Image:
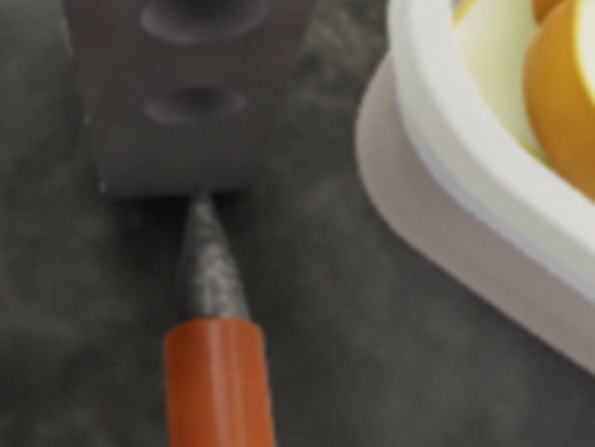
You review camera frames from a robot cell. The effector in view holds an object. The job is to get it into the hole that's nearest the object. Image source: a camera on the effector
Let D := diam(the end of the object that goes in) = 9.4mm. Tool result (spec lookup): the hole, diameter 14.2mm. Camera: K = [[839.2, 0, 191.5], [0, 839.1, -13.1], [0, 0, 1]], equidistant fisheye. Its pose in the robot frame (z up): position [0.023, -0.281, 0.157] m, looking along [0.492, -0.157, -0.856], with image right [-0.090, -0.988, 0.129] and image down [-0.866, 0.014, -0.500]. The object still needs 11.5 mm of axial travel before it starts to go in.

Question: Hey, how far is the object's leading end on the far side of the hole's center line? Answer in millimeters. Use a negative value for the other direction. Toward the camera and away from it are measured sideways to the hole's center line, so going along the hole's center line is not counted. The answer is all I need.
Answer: 0.1
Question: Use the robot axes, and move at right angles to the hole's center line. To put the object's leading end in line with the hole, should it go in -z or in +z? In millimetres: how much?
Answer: +z, 0.2 mm
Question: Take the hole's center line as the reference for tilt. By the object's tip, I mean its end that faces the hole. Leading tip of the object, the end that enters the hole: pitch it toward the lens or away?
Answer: Toward the lens
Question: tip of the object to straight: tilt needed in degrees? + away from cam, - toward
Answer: -16.1°
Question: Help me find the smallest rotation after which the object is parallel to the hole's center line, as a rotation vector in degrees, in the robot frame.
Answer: [0, -16, 3]
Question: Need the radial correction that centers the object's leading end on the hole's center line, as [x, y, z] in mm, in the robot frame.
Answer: [0.0, -0.5, 0.2]
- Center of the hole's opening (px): [196, 106]
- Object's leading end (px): [199, 184]
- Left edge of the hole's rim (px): [146, 111]
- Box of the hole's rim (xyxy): [146, 87, 246, 124]
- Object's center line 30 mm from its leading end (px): [217, 393]
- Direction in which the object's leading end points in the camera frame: [-0.07, -0.70, 0.71]
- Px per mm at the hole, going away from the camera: 2.6
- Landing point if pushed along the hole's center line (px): [192, 107]
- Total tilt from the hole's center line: 16.1°
